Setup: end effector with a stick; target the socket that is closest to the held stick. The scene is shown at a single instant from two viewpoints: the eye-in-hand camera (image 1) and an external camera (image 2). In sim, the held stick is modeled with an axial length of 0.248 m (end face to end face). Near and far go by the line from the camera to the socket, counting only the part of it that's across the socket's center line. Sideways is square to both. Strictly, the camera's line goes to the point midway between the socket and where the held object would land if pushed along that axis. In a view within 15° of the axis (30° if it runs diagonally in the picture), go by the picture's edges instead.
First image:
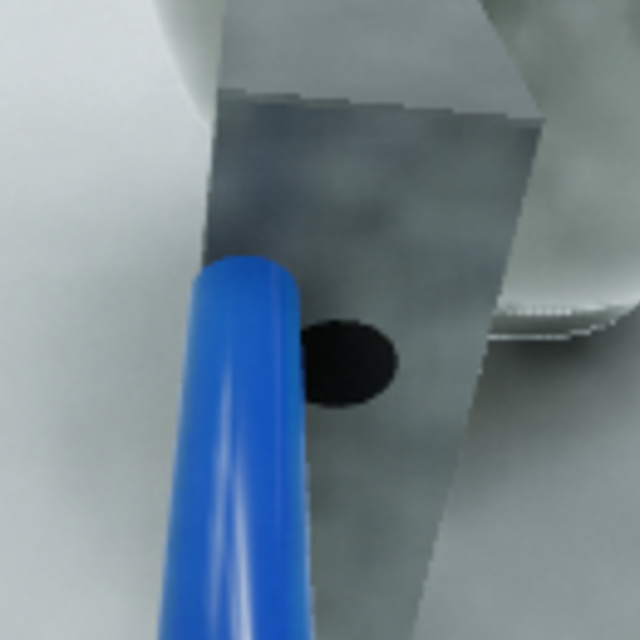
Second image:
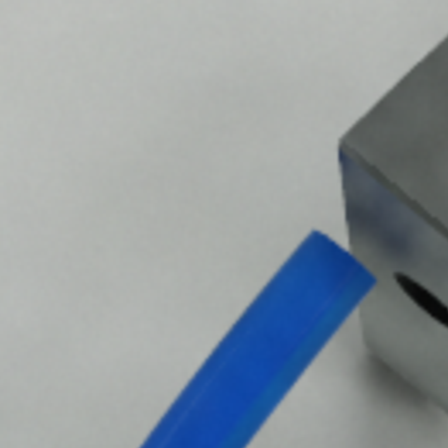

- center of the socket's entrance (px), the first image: (337, 364)
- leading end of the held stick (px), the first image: (243, 295)
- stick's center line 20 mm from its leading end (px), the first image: (234, 504)
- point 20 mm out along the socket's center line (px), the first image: (355, 551)
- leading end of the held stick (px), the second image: (345, 254)
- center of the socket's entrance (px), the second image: (428, 303)
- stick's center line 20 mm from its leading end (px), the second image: (212, 417)
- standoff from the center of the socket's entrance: 3 mm
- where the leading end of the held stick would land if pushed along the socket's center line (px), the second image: (368, 229)
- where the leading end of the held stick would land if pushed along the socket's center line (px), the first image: (244, 272)
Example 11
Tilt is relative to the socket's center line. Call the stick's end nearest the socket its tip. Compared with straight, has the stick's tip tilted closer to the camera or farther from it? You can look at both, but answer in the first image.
Closer to the camera.
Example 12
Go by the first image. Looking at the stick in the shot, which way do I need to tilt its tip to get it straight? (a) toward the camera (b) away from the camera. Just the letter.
b
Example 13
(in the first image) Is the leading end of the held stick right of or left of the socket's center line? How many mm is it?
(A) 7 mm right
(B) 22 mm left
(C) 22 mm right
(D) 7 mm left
D
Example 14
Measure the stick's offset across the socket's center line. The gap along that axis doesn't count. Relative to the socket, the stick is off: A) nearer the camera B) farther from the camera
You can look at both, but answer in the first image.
A
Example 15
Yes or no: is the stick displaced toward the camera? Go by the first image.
Yes
